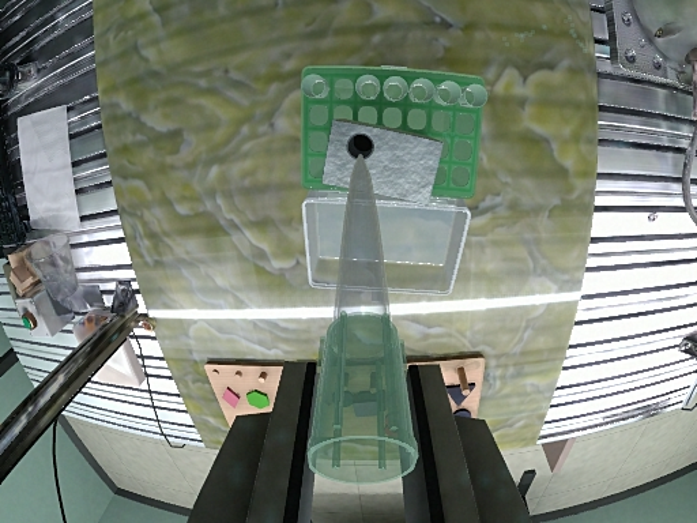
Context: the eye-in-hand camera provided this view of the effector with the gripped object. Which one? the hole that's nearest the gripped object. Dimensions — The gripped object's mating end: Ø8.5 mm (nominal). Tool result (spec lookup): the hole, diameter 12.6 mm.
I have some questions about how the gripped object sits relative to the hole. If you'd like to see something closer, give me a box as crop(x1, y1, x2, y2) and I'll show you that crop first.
crop(290, 80, 430, 220)
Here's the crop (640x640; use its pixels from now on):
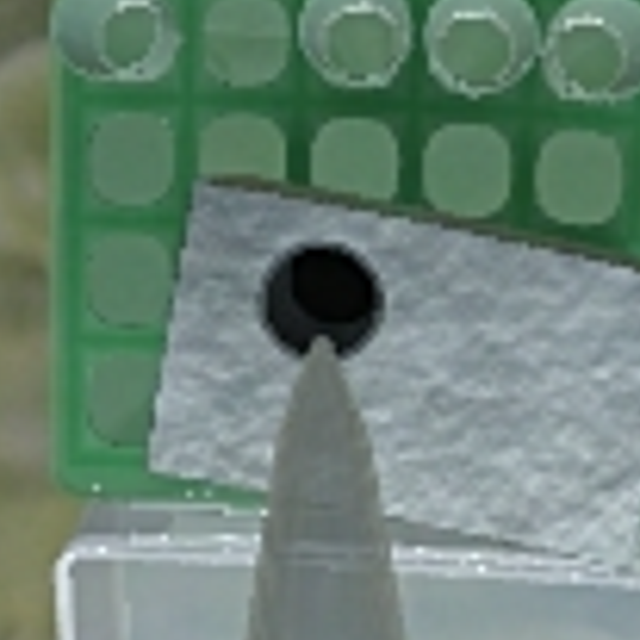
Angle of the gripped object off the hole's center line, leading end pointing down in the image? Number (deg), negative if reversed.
-8.1
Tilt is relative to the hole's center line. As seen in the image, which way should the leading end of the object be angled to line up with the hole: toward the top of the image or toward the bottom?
bottom
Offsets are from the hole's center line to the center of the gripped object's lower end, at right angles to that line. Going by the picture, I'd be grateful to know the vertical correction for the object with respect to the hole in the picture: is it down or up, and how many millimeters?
Up, 3.9 mm
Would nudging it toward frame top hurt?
No
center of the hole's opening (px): (320,302)
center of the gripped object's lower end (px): (321,345)
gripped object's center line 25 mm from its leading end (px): (322,411)
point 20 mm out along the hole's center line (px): (310,319)
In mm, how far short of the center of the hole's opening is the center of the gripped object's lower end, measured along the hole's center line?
Can't tell exactly when looking along the axis: about 1 to 21 mm. A look from the side would help.
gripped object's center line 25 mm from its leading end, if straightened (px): (307,374)
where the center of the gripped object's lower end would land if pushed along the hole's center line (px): (326,336)
